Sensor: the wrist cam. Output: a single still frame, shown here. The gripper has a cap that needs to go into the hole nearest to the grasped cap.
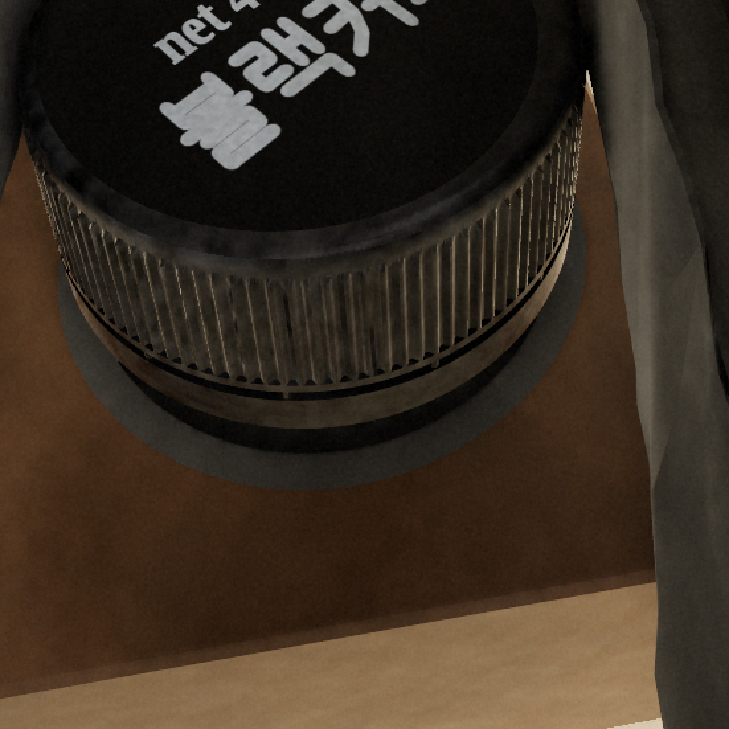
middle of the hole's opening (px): (323, 242)
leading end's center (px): (317, 200)
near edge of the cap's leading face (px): (337, 432)
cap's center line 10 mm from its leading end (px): (311, 114)
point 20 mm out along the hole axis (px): (309, 87)
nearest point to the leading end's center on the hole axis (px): (313, 127)
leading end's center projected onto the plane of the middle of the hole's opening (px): (327, 315)

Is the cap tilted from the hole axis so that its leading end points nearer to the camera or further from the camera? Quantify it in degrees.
1 degree further

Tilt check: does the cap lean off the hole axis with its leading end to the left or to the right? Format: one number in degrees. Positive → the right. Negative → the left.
0

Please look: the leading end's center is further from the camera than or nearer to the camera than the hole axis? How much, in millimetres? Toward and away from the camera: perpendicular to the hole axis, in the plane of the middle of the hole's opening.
7.7 mm nearer

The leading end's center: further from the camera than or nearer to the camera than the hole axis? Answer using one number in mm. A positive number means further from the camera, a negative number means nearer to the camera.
-7.7
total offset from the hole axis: 7.7 mm
